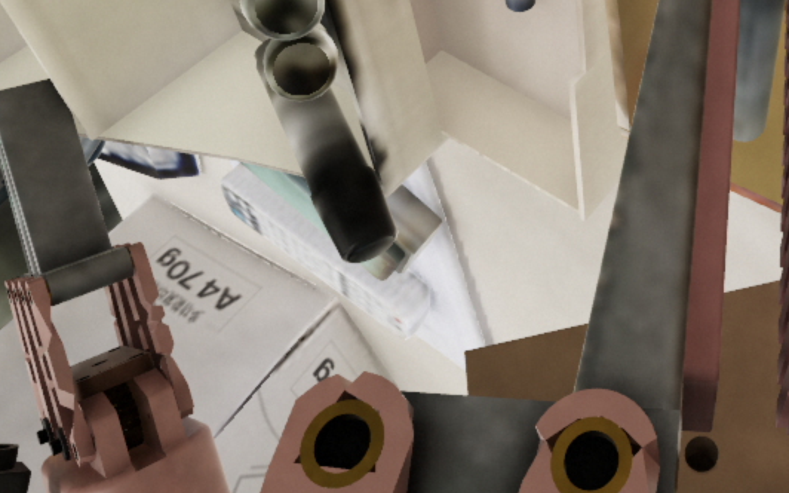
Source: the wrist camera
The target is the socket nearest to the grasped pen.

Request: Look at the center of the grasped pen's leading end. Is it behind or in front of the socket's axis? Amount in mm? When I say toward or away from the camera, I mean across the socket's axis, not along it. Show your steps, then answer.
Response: Leading end at (742, 124), socket at (701, 453)
Gap along the axis ≈ 125.4 mm
Pushed straight in, it lands at (704, 416)
Its miss has a component of 37.6 px away from the viewer
Scale that way ≈ 4.17 px/mm
Offset = 37.6 / 4.17 = 9.0 mm
=> 9.0 mm behind
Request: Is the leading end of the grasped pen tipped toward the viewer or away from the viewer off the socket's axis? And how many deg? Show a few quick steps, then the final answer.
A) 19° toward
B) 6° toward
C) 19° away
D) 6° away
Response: If it were straight, the grasped pen would be seen about 36° from end-on
It's seen about 30° from end-on
Its tail end leans 36 - 30 = 6° toward the viewer, so its leading end points away from the viewer
=> D
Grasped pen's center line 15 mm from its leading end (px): (748, 75)
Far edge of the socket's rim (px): (703, 436)
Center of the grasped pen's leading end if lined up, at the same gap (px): (739, 170)
